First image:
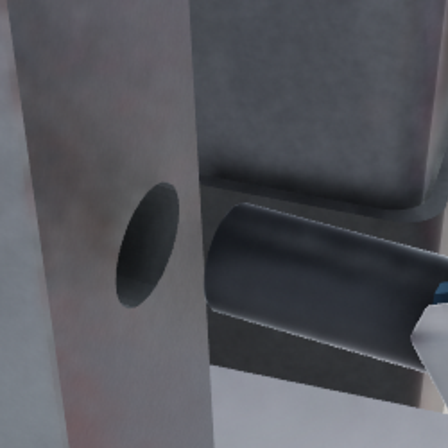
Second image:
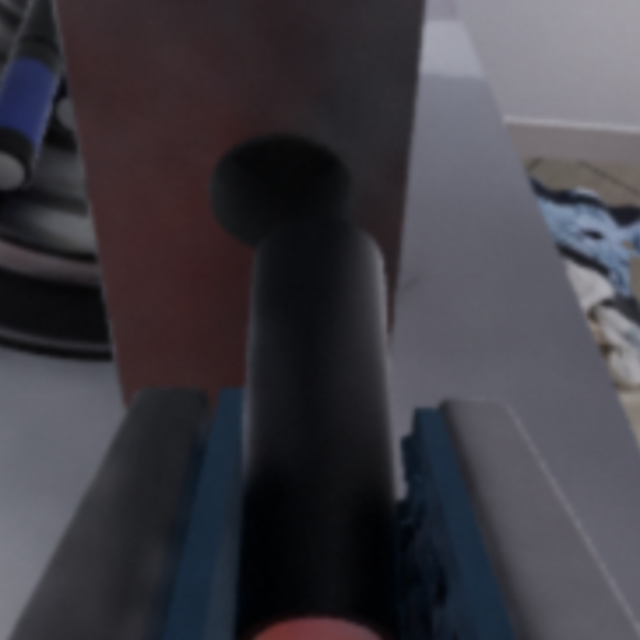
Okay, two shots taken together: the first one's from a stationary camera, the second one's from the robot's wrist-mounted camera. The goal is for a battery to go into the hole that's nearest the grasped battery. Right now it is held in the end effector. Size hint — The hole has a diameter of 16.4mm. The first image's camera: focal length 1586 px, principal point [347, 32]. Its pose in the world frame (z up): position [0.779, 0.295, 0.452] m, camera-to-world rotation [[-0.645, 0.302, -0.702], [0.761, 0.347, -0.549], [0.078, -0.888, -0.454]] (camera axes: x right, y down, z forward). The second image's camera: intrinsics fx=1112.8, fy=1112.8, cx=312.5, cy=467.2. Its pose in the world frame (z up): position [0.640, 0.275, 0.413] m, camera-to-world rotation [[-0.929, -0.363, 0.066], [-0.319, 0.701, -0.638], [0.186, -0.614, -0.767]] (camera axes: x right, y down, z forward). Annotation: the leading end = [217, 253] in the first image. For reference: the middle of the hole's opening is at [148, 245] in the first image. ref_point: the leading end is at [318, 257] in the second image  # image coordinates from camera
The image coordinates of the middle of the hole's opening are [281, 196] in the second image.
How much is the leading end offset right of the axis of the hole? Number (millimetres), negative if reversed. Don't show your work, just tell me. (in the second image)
4.4

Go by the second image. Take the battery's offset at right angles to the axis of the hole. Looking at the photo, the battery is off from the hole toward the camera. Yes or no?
No

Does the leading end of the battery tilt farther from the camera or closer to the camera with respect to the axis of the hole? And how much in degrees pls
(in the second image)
2° farther

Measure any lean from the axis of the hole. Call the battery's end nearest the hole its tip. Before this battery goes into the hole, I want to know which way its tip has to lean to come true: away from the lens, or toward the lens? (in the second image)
Toward the lens

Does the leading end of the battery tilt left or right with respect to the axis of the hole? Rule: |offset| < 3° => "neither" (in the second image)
neither
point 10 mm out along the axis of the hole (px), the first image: [219, 267]
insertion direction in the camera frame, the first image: [-0.92, -0.24, 0.31]
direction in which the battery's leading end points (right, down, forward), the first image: [-0.93, -0.21, 0.31]
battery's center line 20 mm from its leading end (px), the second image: [317, 386]
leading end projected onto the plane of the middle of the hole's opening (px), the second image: [319, 214]
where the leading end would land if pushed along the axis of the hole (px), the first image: [165, 237]

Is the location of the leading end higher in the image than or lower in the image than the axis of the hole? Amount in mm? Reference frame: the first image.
1.6 mm higher

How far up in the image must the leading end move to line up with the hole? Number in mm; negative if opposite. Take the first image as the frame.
-1.6
